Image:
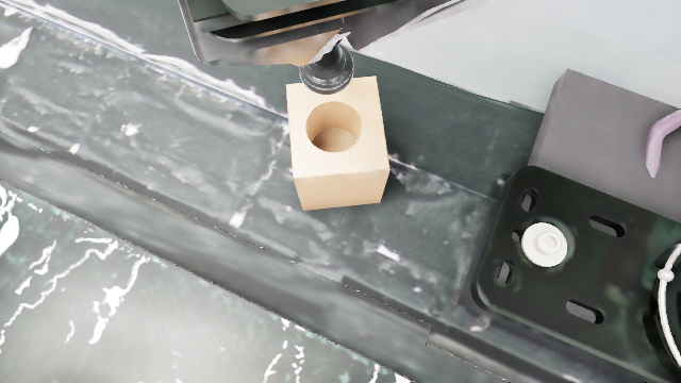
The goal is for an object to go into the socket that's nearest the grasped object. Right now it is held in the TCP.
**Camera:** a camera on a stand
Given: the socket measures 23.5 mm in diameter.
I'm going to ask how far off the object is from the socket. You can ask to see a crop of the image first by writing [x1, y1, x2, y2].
[260, 10, 410, 160]
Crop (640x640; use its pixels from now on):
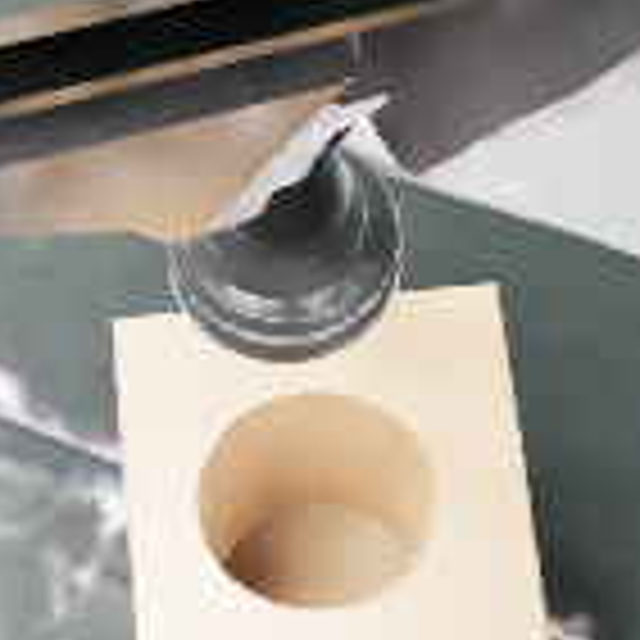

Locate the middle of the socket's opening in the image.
[316, 499]

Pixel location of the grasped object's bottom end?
[285, 262]

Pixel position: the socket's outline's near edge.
[322, 611]

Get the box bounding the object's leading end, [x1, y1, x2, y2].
[169, 160, 400, 367]

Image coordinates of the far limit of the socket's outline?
[311, 391]

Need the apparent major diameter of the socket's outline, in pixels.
241 px

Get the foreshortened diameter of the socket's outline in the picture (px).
218 px

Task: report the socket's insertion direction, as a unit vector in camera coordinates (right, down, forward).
[0.00, 0.31, 0.95]

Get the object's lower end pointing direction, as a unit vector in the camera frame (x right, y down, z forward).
[-0.01, 0.25, 0.97]

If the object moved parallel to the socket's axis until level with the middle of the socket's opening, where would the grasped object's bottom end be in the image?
[294, 429]

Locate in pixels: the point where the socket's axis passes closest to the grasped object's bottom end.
[311, 342]

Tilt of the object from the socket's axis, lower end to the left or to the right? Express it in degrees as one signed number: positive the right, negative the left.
-1

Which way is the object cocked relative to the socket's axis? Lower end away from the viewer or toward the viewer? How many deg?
away, 3°

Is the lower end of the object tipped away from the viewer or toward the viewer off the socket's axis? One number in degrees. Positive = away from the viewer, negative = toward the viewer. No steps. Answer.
3

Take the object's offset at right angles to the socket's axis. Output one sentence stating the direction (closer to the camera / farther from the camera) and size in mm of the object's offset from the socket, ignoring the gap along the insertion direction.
The object is 7.7 mm farther from the camera.
